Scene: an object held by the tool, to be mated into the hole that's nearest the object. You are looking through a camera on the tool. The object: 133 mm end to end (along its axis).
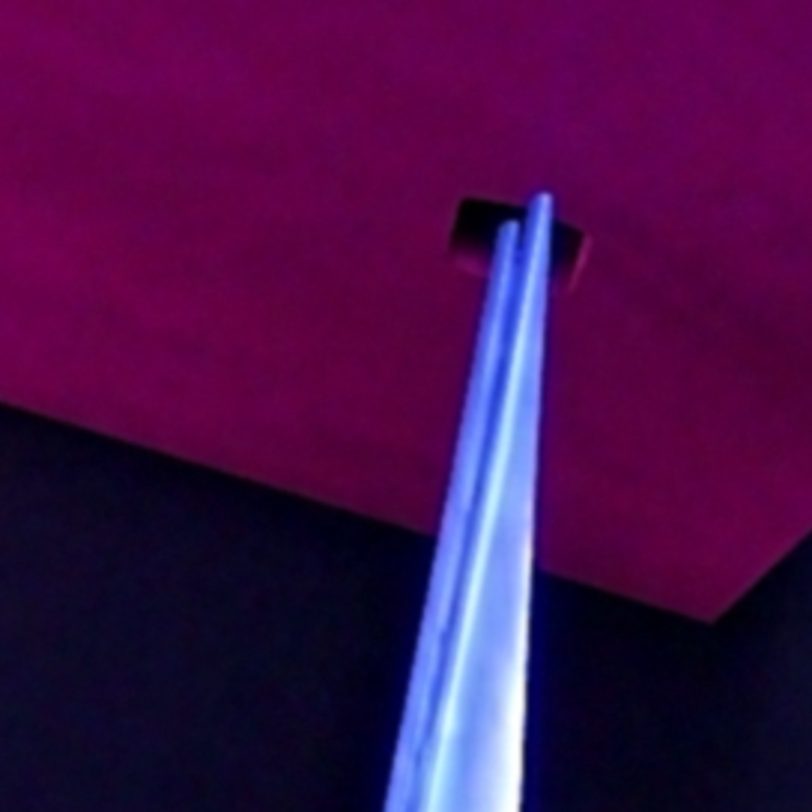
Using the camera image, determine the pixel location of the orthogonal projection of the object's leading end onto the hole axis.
[509, 271]

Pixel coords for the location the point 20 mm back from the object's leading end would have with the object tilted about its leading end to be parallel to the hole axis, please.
[387, 687]

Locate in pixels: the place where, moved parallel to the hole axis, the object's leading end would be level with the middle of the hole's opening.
[532, 188]

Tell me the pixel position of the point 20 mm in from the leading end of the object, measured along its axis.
[464, 713]

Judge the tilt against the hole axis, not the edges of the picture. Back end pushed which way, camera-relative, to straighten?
Toward the camera.

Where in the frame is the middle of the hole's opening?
[516, 247]

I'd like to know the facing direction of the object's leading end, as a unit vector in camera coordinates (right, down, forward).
[0.13, -0.89, 0.45]

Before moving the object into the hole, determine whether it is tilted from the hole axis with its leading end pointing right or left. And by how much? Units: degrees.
Left, 8 degrees

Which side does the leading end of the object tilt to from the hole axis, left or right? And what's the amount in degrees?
Left, 8 degrees

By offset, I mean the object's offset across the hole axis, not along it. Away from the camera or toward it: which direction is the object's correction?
Away from the camera.

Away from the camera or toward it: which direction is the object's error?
Toward the camera.

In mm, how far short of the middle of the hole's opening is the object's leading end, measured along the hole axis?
1.2 mm
